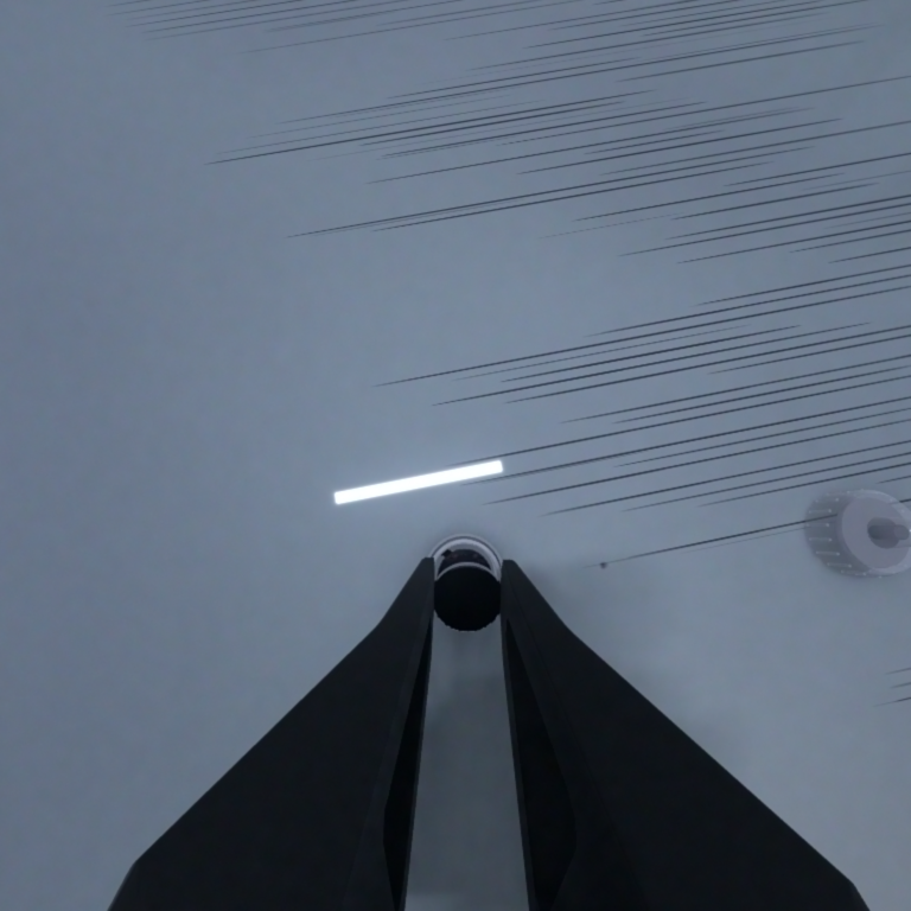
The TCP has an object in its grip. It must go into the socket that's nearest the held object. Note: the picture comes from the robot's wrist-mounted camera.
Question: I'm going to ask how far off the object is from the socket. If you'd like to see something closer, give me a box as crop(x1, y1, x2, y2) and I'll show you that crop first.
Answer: crop(370, 500, 530, 660)
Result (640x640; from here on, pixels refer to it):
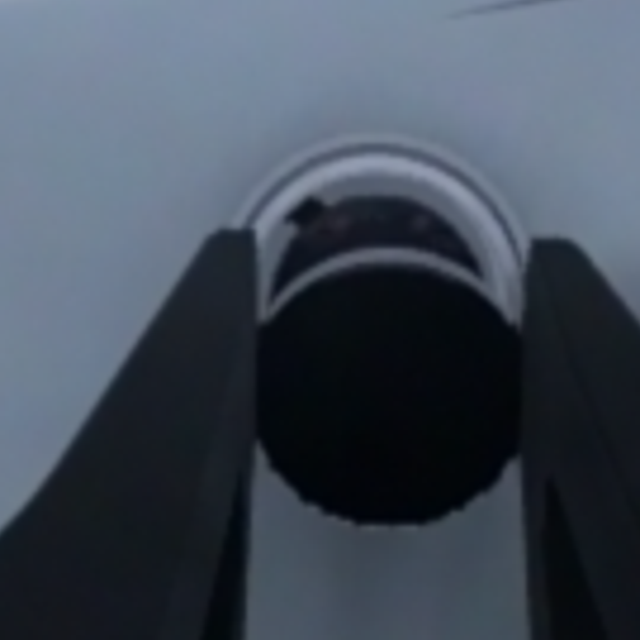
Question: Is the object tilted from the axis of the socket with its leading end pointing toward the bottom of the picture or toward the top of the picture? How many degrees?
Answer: Unclear from this view: probably between 32.0 deg up and 3.0 deg up. A closer look or another angle would help.
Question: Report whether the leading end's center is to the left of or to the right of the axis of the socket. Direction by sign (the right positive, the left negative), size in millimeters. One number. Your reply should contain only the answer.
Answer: 0.3
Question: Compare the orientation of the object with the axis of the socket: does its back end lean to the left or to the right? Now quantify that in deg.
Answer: Can't tell exactly from this view: probably between 11.0 deg left and 20.0 deg right. A closer look or another angle would help.
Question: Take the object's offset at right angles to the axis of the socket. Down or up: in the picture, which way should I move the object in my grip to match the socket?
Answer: up
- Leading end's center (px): [387, 375]
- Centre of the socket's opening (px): [376, 306]
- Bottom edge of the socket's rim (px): [377, 444]
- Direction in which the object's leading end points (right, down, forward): [0.01, -0.16, 0.99]
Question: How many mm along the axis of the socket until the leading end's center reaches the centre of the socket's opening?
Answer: Hard to tell when looking along the axis: probably 15 to 30 mm. A side view would settle it.
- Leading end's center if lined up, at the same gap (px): [382, 347]
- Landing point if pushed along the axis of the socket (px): [380, 329]
